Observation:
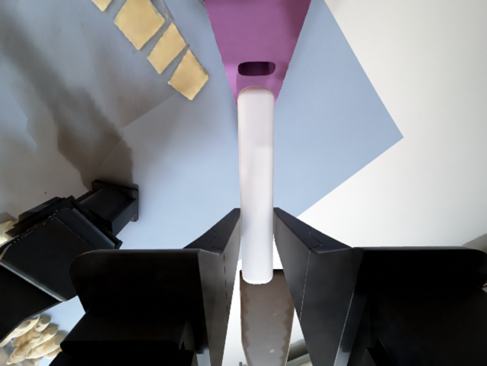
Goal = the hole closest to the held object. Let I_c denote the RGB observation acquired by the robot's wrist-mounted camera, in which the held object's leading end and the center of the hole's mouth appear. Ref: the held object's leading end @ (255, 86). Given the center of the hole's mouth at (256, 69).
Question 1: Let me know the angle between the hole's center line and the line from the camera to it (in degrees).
62

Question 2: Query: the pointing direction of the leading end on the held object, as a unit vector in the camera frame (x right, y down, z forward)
[-0.02, -0.99, -0.16]

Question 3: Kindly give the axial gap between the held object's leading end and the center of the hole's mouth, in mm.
10.9

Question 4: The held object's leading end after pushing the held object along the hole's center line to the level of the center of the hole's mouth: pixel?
(255, 65)

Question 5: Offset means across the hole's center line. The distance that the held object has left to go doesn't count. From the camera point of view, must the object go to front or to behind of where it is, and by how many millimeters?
To behind, 3.8 mm

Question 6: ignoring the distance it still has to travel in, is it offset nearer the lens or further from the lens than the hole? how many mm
nearer the lens, 3.8 mm

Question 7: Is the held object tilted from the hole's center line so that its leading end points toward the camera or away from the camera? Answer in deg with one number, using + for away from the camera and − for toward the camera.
-3

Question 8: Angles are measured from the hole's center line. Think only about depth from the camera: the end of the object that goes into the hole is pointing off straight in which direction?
Toward the camera

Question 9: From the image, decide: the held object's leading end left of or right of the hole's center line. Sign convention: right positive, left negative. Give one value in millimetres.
-0.5
